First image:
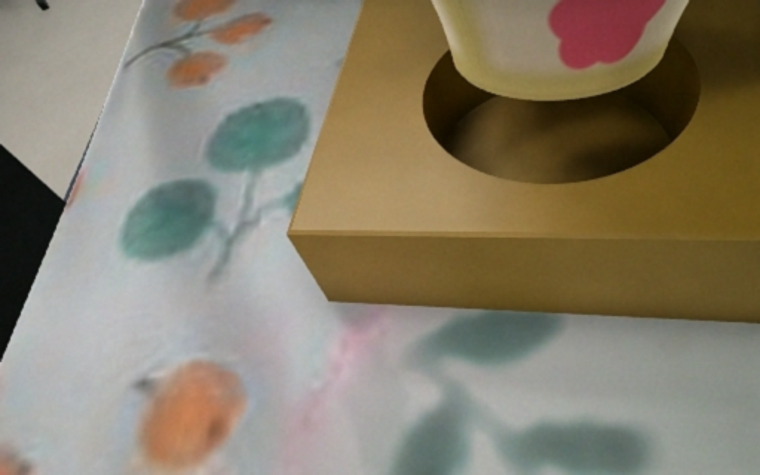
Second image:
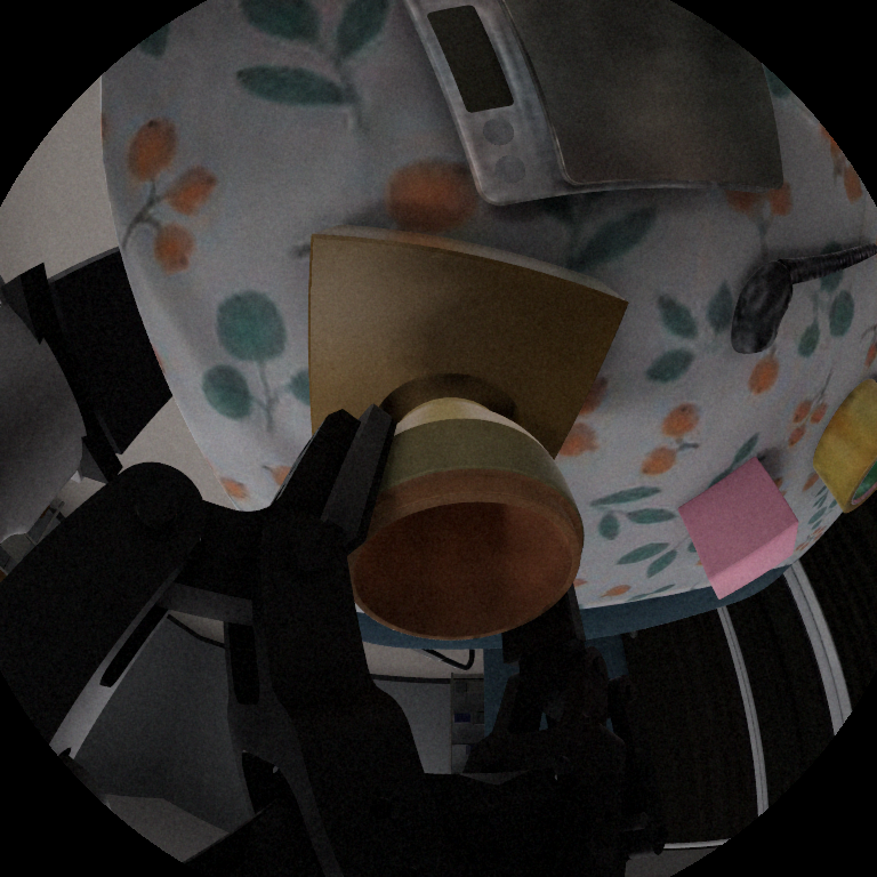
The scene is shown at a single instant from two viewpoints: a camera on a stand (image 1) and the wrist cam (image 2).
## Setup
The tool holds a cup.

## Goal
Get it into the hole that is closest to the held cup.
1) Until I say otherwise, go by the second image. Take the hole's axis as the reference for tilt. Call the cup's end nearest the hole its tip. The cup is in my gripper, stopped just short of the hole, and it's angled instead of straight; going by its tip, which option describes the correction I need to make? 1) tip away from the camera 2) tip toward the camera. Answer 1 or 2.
2

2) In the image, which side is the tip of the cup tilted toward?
Left

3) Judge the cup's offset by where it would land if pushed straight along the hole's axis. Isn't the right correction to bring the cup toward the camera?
No

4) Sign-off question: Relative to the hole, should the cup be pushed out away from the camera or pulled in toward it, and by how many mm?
Out away from the camera, 1 mm

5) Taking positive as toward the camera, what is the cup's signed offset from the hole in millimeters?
+1 mm
